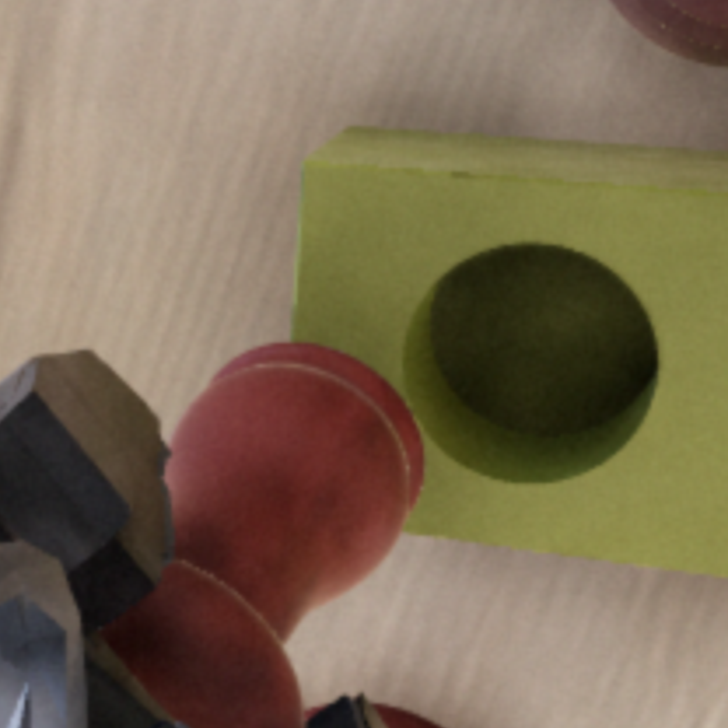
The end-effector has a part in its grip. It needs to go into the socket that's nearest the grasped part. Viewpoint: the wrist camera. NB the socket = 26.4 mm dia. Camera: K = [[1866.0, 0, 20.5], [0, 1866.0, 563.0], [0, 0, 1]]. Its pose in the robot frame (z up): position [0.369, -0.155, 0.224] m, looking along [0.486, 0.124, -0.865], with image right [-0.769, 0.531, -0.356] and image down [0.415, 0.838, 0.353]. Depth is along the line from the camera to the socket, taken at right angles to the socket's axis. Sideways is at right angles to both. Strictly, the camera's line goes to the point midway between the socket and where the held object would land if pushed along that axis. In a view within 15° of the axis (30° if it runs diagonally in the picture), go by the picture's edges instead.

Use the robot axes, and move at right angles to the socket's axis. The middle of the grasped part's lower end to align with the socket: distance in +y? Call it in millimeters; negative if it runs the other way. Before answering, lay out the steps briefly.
Move right ≈ 14.9 mm, along [-0.50, 0.86, 0.00]
Move away from the camera ≈ -13.6 mm, along [0.86, 0.50, 0.00]
y: 14.9 × 0.86 + -13.6 × 0.5 = 6.0 mm
So: 6.0
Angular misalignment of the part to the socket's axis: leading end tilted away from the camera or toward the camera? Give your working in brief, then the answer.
If it were straight, the part would be seen about 22° from end-on
It's seen about 34° from end-on
Its back end leans 34 - 22 = 12° away from the camera, so its leading end points toward the camera
So: Toward
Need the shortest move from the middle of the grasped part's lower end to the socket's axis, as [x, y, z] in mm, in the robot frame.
[-19.3, 6.1, 0.0]
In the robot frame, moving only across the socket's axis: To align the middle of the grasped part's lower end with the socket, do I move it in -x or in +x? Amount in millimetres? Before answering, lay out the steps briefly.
Move right ≈ 14.9 mm, along [-0.50, 0.86, 0.00]
Move away from the camera ≈ -13.6 mm, along [0.86, 0.50, 0.00]
x: 14.9 × -0.5 + -13.6 × 0.86 = -19.1 mm
So: 19.1 mm -x
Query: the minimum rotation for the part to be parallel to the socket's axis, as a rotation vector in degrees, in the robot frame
[7, -11, 0]
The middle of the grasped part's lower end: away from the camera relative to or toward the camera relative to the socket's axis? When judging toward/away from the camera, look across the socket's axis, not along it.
Away
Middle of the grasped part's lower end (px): [310, 446]
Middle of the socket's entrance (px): [527, 366]
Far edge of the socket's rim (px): [463, 466]
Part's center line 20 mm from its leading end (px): [244, 545]
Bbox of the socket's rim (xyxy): [403, 243, 658, 483]
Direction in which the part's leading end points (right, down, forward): [0.43, -0.52, 0.74]
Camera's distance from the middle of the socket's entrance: 20.7 cm
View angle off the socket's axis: 16 degrees
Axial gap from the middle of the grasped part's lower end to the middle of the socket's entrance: 17.1 mm
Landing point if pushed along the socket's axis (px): [344, 400]
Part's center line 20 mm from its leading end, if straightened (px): [262, 510]
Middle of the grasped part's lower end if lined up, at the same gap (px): [506, 411]
